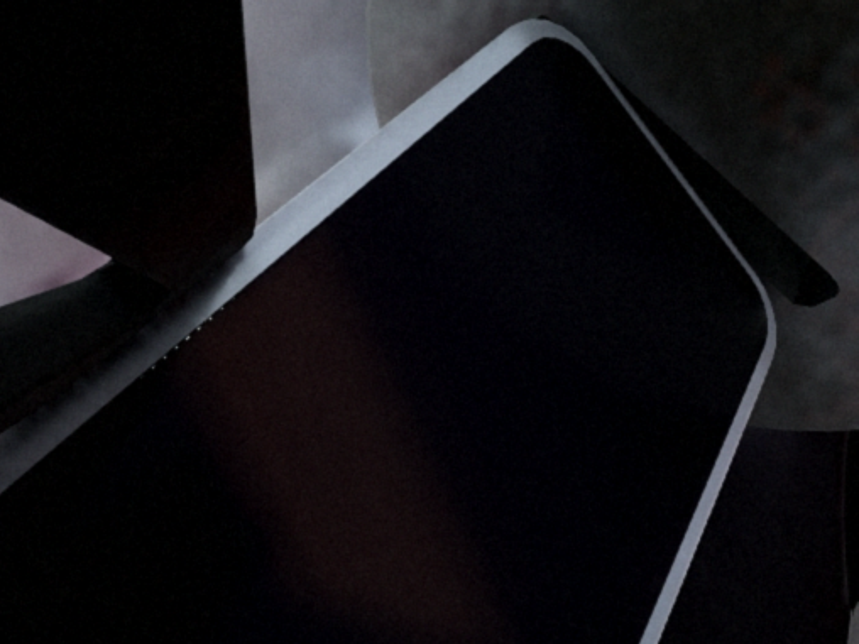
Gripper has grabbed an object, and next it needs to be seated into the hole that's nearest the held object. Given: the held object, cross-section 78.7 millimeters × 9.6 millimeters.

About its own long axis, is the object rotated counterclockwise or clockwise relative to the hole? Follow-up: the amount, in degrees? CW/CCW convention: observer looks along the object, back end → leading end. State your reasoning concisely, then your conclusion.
Across its leading end, its midline runs from (560,39) to (754,298)
Matched to the hole, that would run from (540,61) to (782,286)
So it's rolled about 11° clockwise
Final answer: clockwise, 11°
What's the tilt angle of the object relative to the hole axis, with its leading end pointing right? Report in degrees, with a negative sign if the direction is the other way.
+1
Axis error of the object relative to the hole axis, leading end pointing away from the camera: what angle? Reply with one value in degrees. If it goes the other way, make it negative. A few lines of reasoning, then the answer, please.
Leading end at (662,174)
50 mm back along its center line: (545,339)
If it were straight, that would be at (547,346)
The difference has a component of 4.7 px towards the camera
At about 3.94 px/mm, that's 4.7 / 3.94 = 1.2 mm
Its back end leans asin(1.2 / 50) = 1° that way, so its leading end points away from the camera
Final answer: +1
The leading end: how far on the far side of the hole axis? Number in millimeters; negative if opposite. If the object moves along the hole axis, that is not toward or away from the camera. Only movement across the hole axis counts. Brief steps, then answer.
Leading end at (662,174), hole at (675,165)
Gap along the axis ≈ 1.9 mm
Pushed straight in, it lands at (665,169)
Its miss has a component of 8.1 px away from the camera
Scale that way ≈ 4.49 px/mm
Offset = 8.1 / 4.49 = 1.8 mm
Final answer: +1.8
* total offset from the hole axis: 2.1 mm
